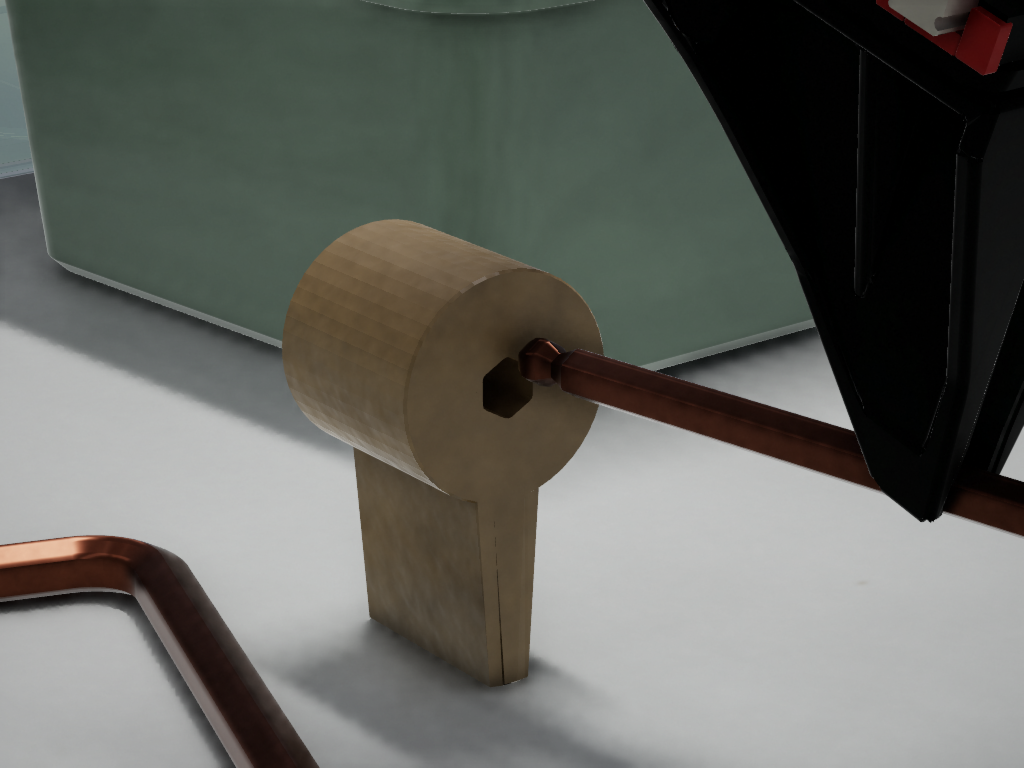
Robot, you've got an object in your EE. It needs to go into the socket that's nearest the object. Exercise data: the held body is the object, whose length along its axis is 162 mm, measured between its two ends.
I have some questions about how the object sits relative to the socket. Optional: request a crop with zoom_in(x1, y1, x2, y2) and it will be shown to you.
zoom_in(420, 220, 630, 430)
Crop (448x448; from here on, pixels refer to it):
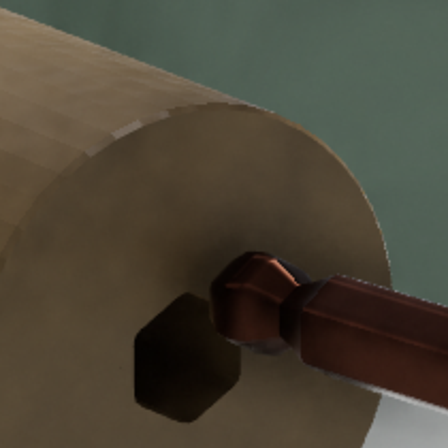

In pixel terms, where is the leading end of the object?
(229, 293)

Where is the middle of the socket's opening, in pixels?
(187, 358)

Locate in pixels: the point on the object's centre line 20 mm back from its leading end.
(398, 346)

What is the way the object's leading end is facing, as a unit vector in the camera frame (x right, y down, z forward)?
[-0.67, -0.21, 0.71]

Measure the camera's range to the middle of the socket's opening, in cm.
53.7 cm

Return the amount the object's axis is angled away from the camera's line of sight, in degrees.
45°

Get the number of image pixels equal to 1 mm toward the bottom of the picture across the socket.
12.2

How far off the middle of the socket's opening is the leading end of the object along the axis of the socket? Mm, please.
2.5 mm

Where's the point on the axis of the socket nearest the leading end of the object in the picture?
(205, 366)

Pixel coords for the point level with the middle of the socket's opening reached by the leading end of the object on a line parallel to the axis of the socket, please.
(211, 285)

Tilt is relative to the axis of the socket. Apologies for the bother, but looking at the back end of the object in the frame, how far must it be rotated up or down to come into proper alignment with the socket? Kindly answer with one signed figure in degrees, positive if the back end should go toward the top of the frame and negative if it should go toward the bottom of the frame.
-4°

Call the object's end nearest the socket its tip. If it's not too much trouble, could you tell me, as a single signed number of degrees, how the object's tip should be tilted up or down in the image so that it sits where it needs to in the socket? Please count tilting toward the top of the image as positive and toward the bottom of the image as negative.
+4°

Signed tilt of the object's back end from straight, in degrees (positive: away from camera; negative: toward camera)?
+6°

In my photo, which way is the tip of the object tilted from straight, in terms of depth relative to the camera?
Toward the camera
